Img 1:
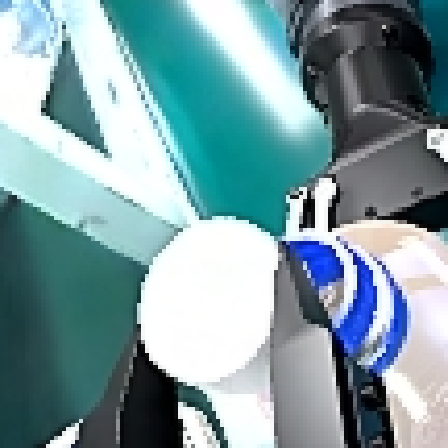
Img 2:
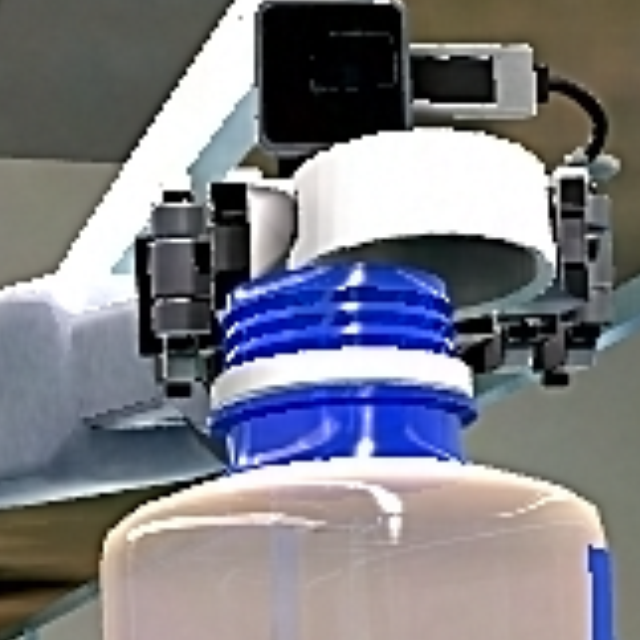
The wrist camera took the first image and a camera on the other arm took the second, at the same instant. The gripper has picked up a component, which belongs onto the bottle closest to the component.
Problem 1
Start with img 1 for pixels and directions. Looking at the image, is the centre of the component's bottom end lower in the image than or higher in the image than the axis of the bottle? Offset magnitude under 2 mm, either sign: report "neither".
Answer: lower
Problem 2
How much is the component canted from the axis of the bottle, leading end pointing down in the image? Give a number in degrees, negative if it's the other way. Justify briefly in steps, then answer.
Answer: Leading end at (243, 316)
10 mm back along its center line: (218, 303)
If it were straight, that would be at (218, 300)
The difference has a component of 2.2 px down in the image
At about 4.63 px/mm, that's 2.2 / 4.63 = 0.5 mm
Its rear end leans asin(0.5 / 10) = 3° that way, so its leading end points up in the image
Answer: -3
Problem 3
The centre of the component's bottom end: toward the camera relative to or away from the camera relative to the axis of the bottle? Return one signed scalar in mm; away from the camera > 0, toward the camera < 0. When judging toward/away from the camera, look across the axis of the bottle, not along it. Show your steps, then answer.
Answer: Img 1: leading end at (243, 316), bottle at (293, 291)
Img 2: leading end at (423, 282), bottle at (336, 294)
Let g be the gap along the axis, d the offset away from img 1's camera, and s the offset downward in img 1
s ≈ 10.7 mm
In img 1 it looks 5.6 mm out along the axis: 0.61 g + 0.79 d - 0.04 s = 5.6
In img 2 it looks 1.2 mm out along the axis: 0.96 g + 0.2 d - 0.18 s = 1.2
Solving: g = 2.0 mm, d = 6.1 mm
Answer: +6.1
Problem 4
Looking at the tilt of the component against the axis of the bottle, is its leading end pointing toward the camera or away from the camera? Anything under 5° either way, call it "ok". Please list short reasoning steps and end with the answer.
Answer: If it were straight, the component would be seen about 40° from end-on
It's seen about 37° from end-on
Its rear end leans 40 - 37 = 3° toward the camera, so its leading end points away from the camera
Answer: ok
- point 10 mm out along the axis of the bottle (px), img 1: (269, 274)
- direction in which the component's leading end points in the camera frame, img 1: [0.45, 0.51, 0.73]
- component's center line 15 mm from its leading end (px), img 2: (416, 183)
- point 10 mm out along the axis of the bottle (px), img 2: (333, 224)
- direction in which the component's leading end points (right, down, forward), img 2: [0.04, 0.98, -0.18]
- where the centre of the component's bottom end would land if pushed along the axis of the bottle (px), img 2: (424, 296)
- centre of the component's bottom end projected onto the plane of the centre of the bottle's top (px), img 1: (248, 319)
